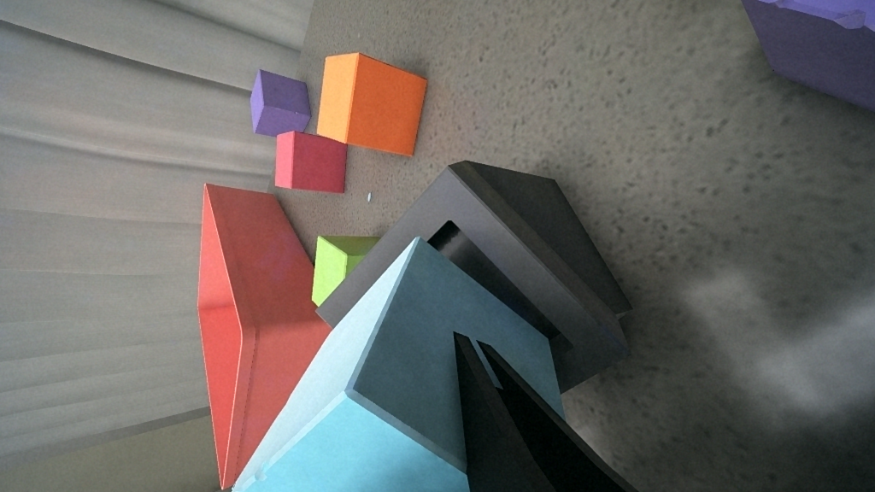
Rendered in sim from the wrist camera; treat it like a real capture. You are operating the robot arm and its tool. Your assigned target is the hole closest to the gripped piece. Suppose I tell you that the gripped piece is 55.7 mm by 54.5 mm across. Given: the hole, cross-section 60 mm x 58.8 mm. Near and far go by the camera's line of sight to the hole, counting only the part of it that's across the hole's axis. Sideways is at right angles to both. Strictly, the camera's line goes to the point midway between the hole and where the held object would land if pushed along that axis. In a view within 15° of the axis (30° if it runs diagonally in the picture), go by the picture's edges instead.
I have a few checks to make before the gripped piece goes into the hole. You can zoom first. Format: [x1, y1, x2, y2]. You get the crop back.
[190, 22, 660, 492]
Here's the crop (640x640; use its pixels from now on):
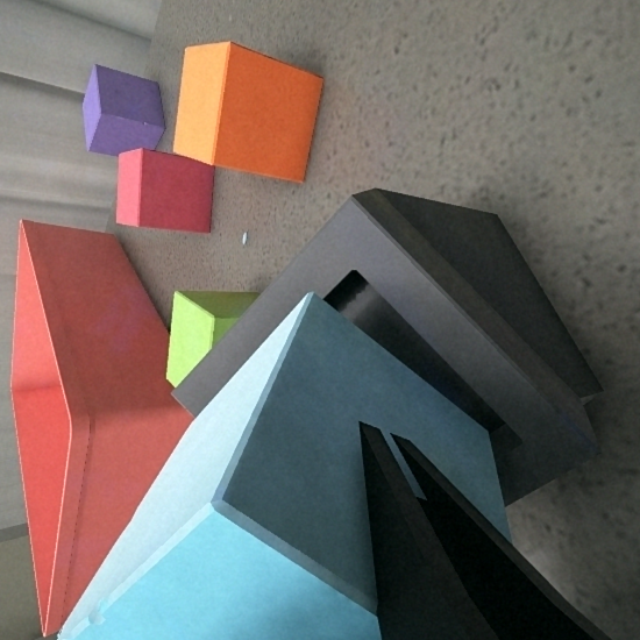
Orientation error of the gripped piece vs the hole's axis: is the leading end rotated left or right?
left
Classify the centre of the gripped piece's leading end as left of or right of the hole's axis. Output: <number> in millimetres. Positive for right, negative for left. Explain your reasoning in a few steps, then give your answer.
Leading end at (332, 427), hole at (358, 419)
Gap along the axis ≈ 8.3 mm
Pushed straight in, it lands at (341, 410)
Its miss has a component of 19.5 px left
Scale that way ≈ 3.71 px/mm
Offset = 19.5 / 3.71 = 5.3 mm
Answer: -5.3
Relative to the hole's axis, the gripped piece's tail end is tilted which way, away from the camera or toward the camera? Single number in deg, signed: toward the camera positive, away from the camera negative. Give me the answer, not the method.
-4
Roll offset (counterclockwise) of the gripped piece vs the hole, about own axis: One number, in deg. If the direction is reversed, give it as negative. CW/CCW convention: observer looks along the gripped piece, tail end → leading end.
2
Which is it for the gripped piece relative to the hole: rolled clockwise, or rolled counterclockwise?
counterclockwise
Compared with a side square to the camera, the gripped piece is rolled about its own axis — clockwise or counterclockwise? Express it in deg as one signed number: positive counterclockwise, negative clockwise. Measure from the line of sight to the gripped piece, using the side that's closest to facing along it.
-29
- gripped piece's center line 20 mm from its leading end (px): (318, 488)
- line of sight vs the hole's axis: 34 deg
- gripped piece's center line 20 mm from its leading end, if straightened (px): (304, 476)
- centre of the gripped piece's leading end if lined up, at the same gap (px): (350, 436)
